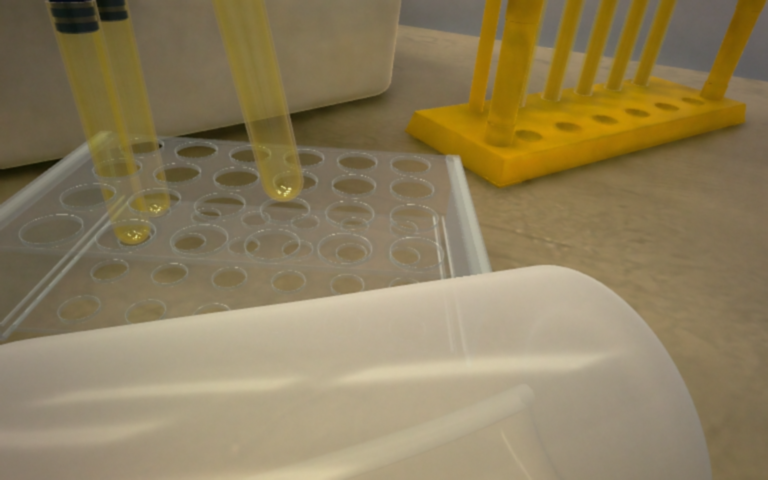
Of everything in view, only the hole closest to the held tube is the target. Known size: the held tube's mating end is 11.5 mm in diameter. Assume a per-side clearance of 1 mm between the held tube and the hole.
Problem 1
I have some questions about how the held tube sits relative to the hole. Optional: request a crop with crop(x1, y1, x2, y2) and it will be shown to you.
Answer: crop(200, 50, 430, 280)
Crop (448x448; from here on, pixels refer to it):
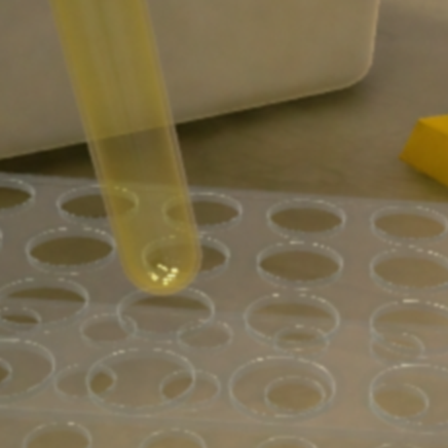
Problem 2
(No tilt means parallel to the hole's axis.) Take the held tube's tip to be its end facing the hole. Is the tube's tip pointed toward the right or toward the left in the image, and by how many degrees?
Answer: Toward the right, 10°
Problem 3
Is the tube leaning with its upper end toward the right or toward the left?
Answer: Its upper end is leaning toward the left.
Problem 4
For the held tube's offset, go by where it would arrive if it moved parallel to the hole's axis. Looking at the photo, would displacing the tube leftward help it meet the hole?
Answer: Yes
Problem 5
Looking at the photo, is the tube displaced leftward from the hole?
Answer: No
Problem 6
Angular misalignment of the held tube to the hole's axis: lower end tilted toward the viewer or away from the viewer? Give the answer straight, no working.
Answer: Toward
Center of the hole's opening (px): (165, 308)
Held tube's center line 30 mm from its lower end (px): (119, 85)
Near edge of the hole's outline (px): (166, 332)
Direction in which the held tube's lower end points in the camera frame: [0.12, 0.85, 0.52]
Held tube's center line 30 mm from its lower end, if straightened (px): (161, 86)
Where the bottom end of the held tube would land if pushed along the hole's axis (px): (170, 308)
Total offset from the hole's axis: 0.7 mm
